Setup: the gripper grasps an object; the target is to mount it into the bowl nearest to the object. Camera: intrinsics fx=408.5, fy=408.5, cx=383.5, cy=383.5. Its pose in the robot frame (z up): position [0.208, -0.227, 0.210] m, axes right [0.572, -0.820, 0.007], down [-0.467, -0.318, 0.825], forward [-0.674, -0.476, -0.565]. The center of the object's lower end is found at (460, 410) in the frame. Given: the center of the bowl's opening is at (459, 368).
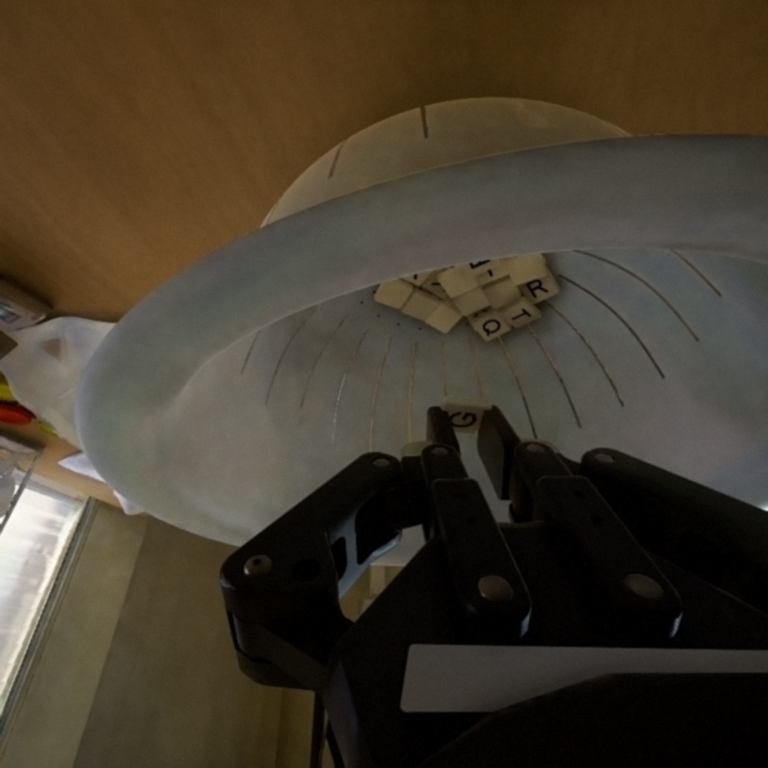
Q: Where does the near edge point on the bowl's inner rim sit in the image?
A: (430, 136)
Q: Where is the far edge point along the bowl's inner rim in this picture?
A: (471, 458)
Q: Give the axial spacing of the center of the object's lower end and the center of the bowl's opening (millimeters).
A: 30 mm
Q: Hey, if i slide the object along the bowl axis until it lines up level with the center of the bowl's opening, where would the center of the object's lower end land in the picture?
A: (453, 354)
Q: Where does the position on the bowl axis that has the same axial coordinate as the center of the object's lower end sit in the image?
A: (467, 423)
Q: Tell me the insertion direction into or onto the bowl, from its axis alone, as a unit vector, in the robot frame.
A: [0.00, 0.00, -1.00]
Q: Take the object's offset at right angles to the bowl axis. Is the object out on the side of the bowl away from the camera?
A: No
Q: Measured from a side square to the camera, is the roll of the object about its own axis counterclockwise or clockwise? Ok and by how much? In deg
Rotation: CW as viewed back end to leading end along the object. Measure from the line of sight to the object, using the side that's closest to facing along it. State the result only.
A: clockwise, 25°
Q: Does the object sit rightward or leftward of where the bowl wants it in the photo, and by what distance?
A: Leftward, 2 mm
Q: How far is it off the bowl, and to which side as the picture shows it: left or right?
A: 2 mm to the left
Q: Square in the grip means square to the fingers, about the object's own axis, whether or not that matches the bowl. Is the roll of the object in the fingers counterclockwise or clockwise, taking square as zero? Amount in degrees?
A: clockwise, 12°
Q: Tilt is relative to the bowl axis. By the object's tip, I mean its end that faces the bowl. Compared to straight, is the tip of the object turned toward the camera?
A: No
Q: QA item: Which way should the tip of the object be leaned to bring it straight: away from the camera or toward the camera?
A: The tip should be leaned 6° toward the camera.
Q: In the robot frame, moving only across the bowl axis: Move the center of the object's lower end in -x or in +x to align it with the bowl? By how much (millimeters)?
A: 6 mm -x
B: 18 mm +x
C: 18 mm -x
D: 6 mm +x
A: A
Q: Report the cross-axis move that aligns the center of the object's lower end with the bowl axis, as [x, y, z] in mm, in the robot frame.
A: [-6.1, -10.1, 0.0]
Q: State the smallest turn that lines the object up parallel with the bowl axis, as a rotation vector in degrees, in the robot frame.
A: [3, -5, 0]
